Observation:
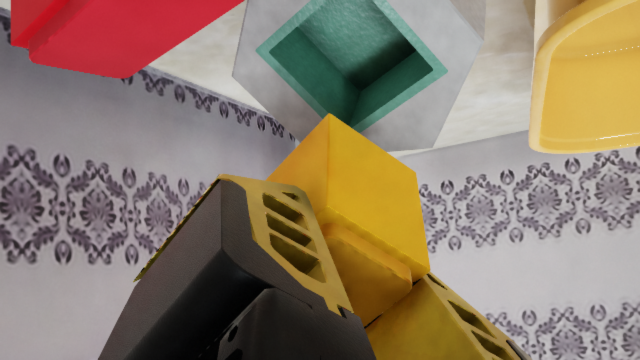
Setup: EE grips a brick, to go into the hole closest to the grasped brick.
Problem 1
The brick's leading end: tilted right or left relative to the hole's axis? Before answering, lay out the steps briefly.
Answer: Leading end at (337, 178)
30 mm back along its center line: (337, 252)
If it were straight, that would be at (314, 250)
The difference has a component of 22.5 px right
At about 4.0 px/mm, that's 22.5 / 4.0 = 5.6 mm
Its back end leans asin(5.6 / 30) = 11° that way, so its leading end points left
Answer: left
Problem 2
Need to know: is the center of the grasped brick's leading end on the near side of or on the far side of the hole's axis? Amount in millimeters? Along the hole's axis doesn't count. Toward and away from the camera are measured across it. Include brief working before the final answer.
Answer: Leading end at (337, 178), hole at (349, 60)
Gap along the axis ≈ 28.6 mm
Pushed straight in, it lands at (355, 125)
Its miss has a component of 59.1 px to the far side
Scale that way ≈ 2.79 px/mm
Offset = 59.1 / 2.79 = 21.2 mm
Answer: 21.2 mm to the far side
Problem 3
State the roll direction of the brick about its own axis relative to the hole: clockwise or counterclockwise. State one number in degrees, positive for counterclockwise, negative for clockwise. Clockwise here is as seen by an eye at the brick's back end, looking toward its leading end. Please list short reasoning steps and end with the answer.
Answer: Across its leading end, its midline runs from (293, 150) to (379, 205)
Matched to the hole, that would run from (297, 145) to (374, 209)
So it's rolled about 7° counterclockwise
Answer: 7
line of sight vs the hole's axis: 29°
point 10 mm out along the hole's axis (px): (342, 76)
